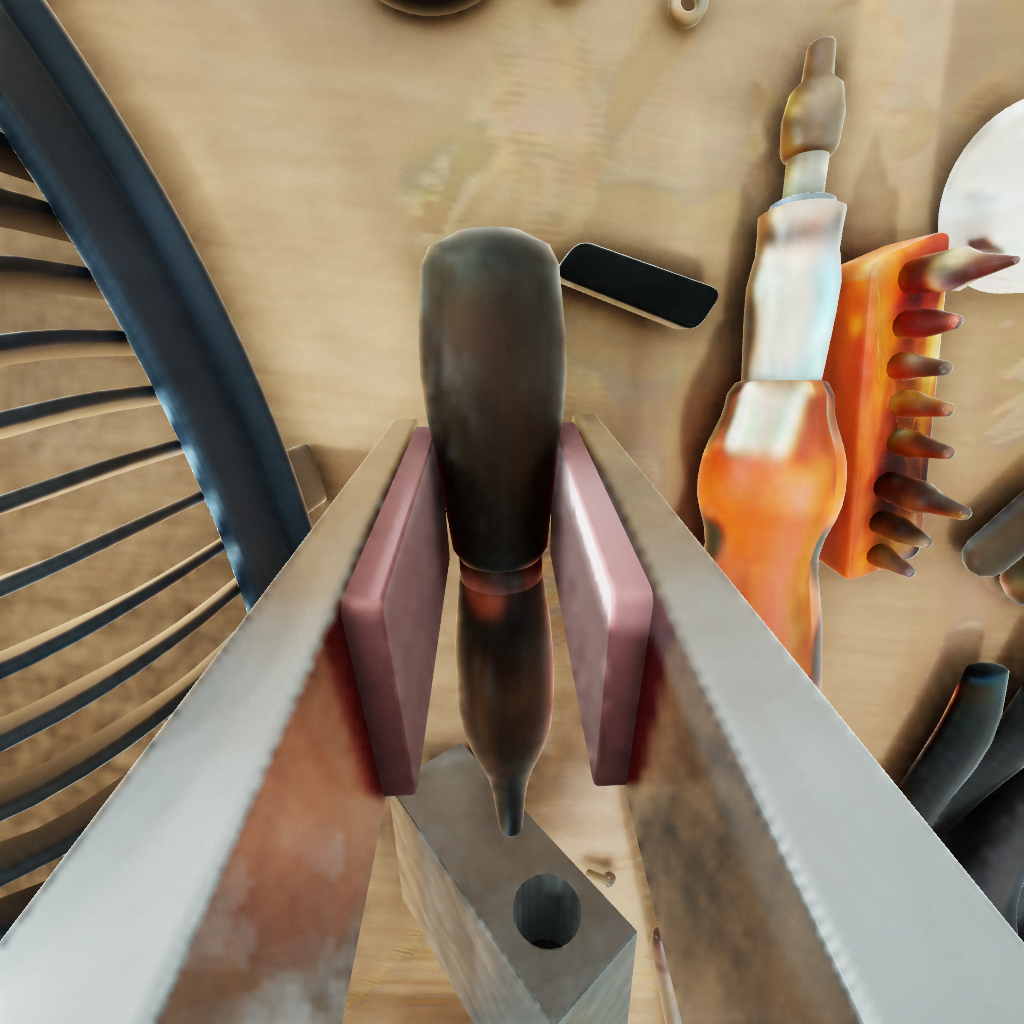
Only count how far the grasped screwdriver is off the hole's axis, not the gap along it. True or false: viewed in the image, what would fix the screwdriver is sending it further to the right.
True

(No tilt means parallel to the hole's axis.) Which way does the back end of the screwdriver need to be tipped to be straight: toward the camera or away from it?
The back end needs to be tipped away from the camera.

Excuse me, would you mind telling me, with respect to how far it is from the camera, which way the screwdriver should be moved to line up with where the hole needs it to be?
Nearer the camera
